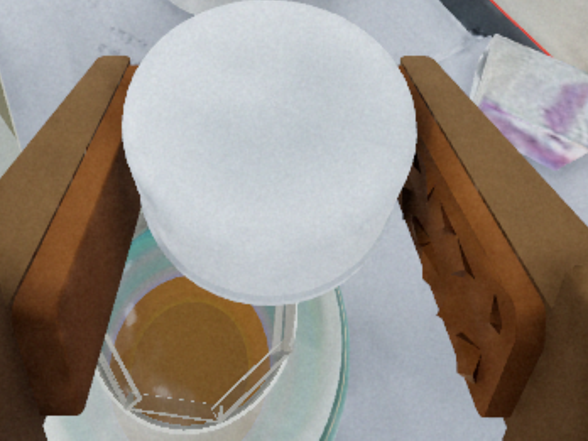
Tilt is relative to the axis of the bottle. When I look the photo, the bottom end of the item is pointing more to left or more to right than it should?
right
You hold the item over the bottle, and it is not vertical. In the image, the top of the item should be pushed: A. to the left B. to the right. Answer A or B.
B
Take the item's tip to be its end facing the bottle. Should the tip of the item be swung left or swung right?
It should be swung left.
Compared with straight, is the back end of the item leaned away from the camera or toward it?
Away from the camera
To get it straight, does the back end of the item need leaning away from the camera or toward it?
Toward the camera
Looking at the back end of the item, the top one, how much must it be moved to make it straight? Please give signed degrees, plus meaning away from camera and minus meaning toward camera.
-3°
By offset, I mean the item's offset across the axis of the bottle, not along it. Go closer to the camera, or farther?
Closer.
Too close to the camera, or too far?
Too far.
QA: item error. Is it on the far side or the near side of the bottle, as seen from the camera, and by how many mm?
Far side, 14 mm
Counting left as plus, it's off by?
-5 mm
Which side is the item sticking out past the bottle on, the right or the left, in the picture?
right
